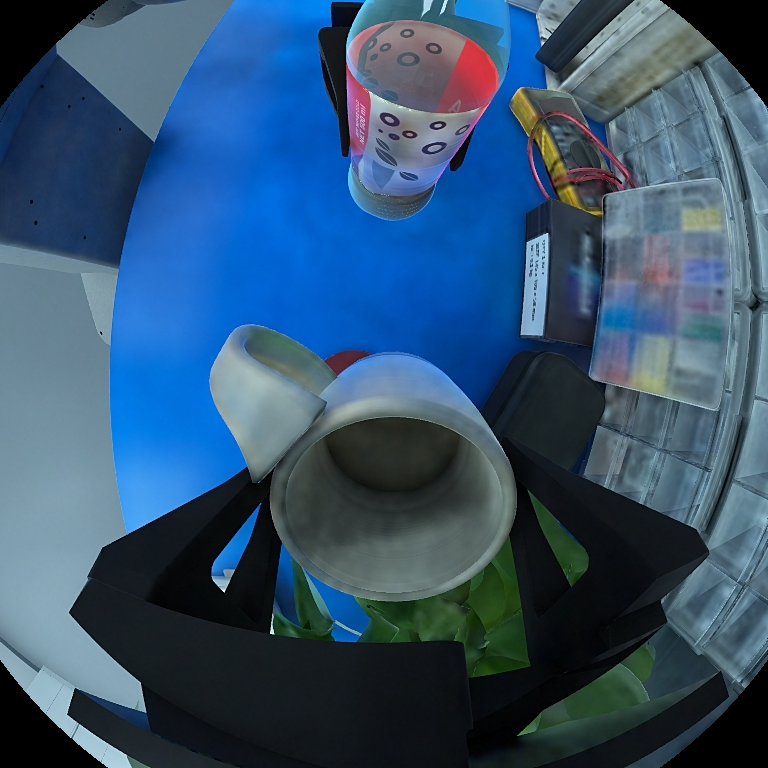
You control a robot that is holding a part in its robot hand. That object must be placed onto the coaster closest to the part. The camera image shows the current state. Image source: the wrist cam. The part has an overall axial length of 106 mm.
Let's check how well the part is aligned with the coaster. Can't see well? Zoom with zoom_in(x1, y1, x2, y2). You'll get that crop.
zoom_in(150, 230, 500, 580)
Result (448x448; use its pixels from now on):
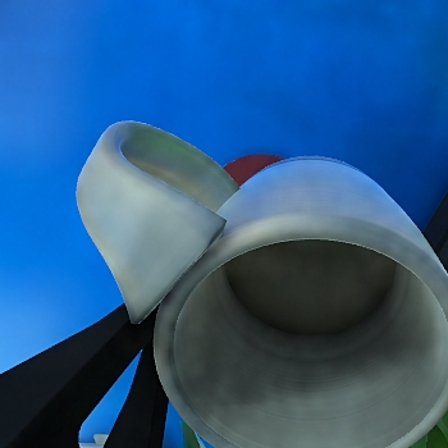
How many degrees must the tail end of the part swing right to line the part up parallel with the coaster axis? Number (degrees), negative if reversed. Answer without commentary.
6
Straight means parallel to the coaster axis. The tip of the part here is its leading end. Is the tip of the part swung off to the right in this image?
Yes.
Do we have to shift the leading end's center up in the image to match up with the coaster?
No
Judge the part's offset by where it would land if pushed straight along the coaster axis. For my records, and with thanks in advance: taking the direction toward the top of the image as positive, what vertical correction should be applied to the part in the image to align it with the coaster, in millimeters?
-10 mm
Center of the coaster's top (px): (260, 214)
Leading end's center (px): (310, 245)
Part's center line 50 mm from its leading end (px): (313, 288)
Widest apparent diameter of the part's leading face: 176 px
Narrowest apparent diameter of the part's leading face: 168 px
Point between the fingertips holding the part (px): (311, 290)
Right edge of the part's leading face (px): (398, 244)
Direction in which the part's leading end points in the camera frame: [0.00, -0.18, 0.98]
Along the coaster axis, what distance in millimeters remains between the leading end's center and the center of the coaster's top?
Unclear from nearly end-on: roughly 104 to 136 mm. A look from the side would settle it.
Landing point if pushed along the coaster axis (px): (289, 200)
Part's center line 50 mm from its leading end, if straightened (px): (328, 285)
